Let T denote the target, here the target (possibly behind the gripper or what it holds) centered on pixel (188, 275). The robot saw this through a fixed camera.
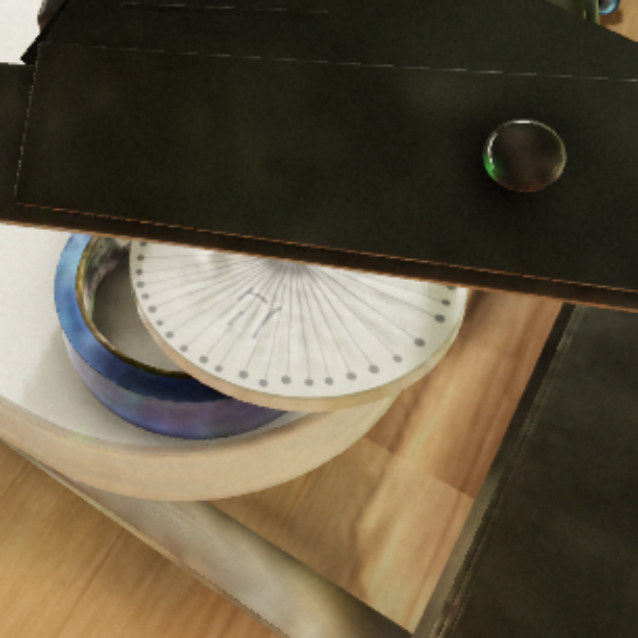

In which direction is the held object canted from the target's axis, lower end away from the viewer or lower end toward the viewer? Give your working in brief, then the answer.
Lower end at [289, 269]
10 mm back along its center line: [289, 249]
If it were straight, that would be at [289, 250]
The difference has a component of 1.6 px away from the viewer
At about 2.57 px/mm, that's 1.6 / 2.57 = 0.6 mm
Its top leans asin(0.6 / 10) = 3° that way, so its lower end points toward the viewer
Answer: toward
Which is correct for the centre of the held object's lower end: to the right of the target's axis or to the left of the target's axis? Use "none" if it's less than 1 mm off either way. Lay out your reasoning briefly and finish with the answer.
Lower end at [289, 269], target at [188, 275]
Gap along the axis ≈ 13.3 mm
Pushed straight on, it lands at [290, 293]
Its miss has a component of 100.0 px to the right
Scale that way ≈ 2.99 px/mm
Offset = 100.0 / 2.99 = 33.4 mm
Answer: right
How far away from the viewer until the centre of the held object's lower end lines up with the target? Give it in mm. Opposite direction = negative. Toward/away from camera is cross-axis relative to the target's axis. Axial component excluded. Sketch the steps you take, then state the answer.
Lower end at [289, 269], target at [188, 275]
Gap along the axis ≈ 13.3 mm
Pushed straight on, it lands at [290, 293]
Its miss has a component of 21.3 px toward the viewer
Scale that way ≈ 2.46 px/mm
Offset = 21.3 / 2.46 = 8.7 mm
Answer: 8.7
